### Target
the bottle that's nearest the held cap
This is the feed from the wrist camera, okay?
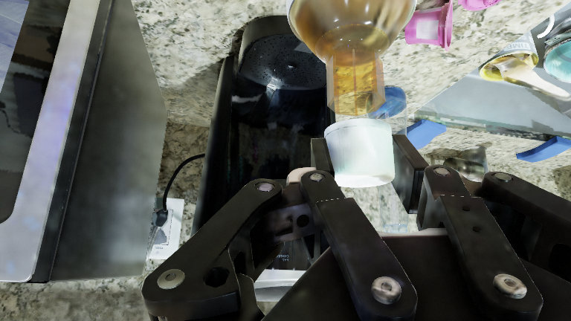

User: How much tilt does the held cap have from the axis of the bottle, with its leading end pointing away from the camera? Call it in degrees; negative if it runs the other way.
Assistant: -1
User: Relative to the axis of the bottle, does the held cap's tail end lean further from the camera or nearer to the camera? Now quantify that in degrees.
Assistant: 1 deg further
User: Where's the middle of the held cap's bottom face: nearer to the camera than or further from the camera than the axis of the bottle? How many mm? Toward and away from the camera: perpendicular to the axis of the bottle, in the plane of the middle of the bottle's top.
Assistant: 8.1 mm further
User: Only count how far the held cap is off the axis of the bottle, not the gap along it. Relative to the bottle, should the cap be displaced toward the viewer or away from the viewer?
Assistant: Toward the viewer
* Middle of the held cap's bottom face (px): [357, 131]
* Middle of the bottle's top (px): [355, 103]
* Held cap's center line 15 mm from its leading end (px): [358, 160]
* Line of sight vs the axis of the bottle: 63 deg
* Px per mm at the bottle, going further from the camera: 1.0
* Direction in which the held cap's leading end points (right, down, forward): [0.03, -0.95, 0.30]
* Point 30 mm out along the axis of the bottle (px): [358, 164]
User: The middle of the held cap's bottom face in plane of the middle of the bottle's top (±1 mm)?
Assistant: No
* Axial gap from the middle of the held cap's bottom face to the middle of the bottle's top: 10.6 mm
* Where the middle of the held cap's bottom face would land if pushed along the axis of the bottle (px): [356, 111]
